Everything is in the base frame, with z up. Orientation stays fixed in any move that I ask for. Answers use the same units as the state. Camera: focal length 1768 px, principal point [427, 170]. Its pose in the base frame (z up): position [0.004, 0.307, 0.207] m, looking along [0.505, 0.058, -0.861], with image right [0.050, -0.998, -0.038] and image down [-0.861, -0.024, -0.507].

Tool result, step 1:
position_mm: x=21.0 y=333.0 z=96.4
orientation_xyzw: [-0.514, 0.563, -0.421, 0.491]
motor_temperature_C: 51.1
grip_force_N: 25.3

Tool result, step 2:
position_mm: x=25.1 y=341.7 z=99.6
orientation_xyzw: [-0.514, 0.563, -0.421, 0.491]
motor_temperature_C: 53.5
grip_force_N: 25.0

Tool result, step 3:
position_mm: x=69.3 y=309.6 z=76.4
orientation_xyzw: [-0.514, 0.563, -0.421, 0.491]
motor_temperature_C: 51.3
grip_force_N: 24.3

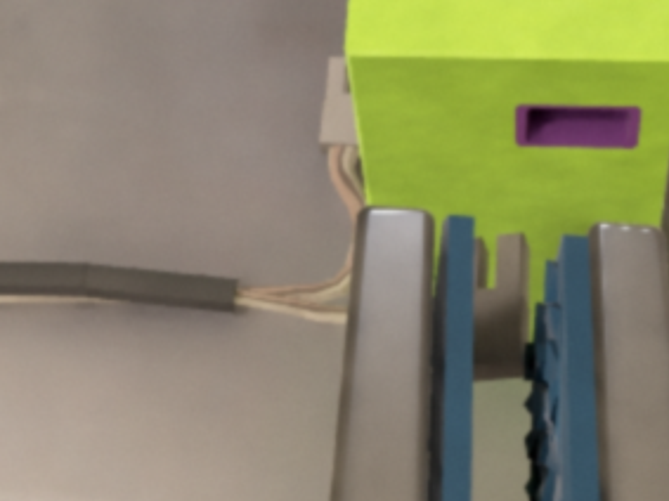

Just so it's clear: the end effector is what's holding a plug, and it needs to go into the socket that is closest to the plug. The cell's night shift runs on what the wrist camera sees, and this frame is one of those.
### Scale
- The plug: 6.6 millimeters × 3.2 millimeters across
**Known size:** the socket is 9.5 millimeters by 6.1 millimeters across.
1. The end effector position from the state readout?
x=69.3 y=309.6 z=76.4
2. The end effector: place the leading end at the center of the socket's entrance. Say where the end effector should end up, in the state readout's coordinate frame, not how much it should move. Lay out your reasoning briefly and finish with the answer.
Now at x=69.3 y=309.6 z=76.4
Move by x=12.5 y=-7.5 z=0.1
x: 69.3 + 12.5 = 81.8
y: 309.6 - 7.5 = 302.1
z: 76.4 + 0.1 = 76.5
So: x=81.8 y=302.1 z=76.5
